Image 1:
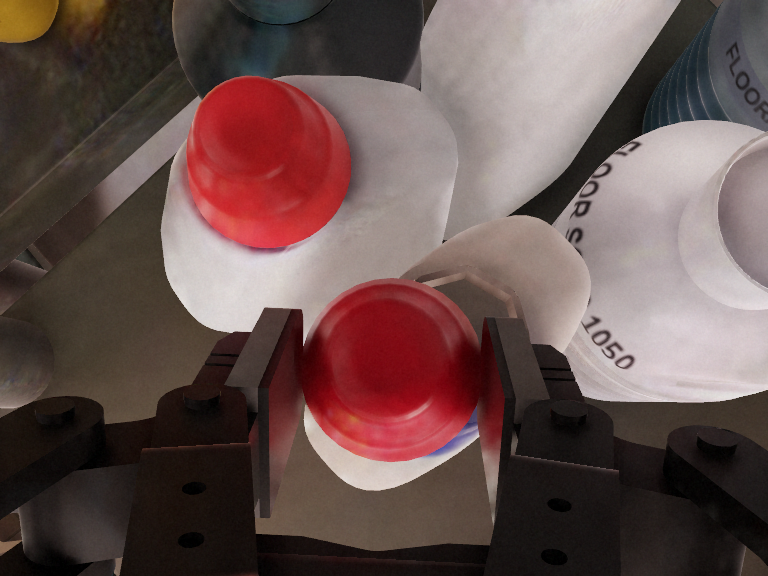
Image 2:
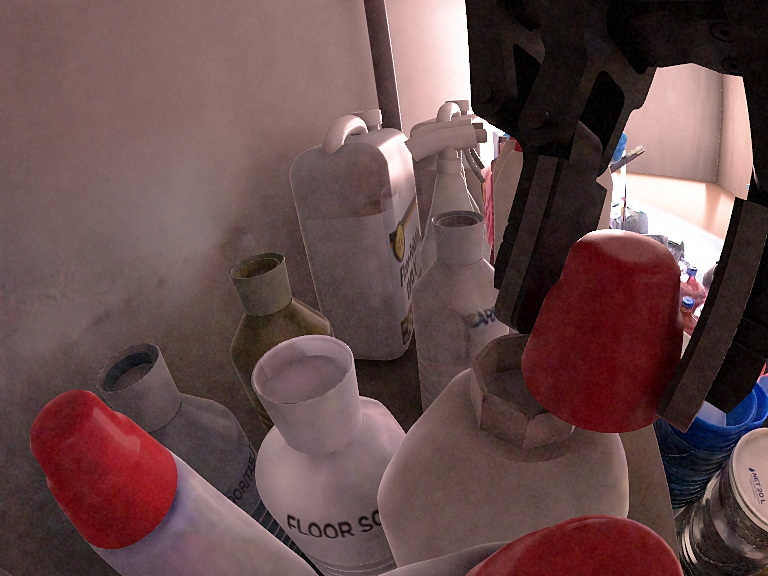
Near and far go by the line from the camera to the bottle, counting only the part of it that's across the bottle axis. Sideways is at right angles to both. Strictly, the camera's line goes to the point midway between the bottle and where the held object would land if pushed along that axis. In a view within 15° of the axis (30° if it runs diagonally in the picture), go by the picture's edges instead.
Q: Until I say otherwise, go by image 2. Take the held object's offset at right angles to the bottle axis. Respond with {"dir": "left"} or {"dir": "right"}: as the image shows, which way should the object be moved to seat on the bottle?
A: {"dir": "left"}
